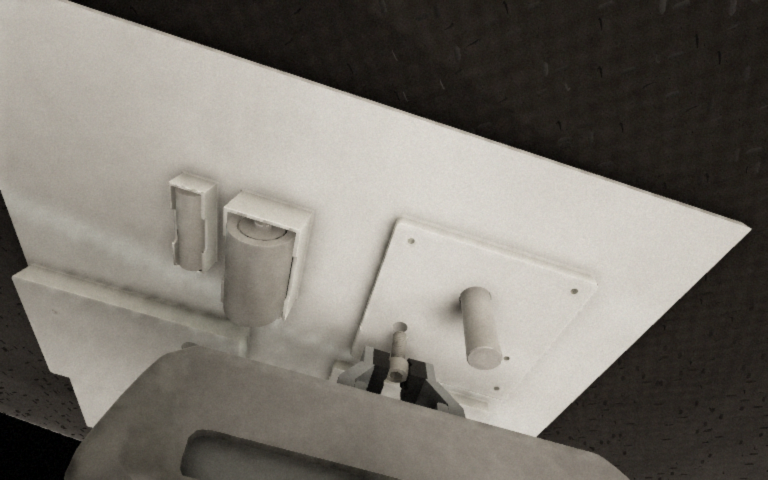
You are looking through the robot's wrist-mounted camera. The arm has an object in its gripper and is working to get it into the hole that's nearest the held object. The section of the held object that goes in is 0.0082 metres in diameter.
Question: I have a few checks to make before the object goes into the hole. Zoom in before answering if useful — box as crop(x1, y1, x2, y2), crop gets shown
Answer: crop(340, 300, 440, 400)
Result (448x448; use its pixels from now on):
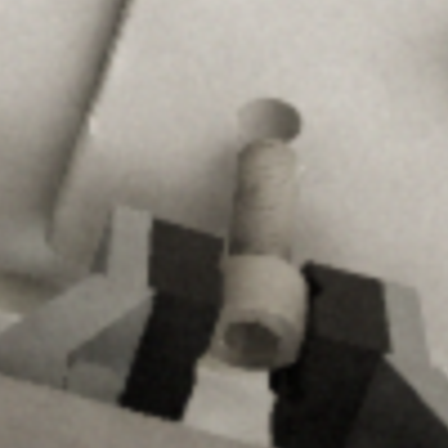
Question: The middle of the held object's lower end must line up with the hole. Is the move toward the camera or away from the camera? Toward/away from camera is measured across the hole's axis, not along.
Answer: Toward
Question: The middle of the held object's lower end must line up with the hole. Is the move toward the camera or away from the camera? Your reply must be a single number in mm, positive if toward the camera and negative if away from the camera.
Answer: +3.9
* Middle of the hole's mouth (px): [268, 122]
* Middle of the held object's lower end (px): [269, 159]
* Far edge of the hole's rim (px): [266, 145]
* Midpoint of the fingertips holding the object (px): [246, 283]
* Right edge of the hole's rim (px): [301, 126]
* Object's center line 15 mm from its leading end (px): [260, 249]
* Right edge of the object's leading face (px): [299, 162]
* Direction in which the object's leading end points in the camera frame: [0.11, -0.55, 0.83]
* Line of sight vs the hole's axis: 46.2°
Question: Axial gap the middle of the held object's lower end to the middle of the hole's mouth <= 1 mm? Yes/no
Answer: No
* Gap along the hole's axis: 2.9 mm
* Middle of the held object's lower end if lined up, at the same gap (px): [267, 138]
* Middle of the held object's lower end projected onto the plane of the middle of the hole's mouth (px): [270, 143]
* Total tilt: 1.6°
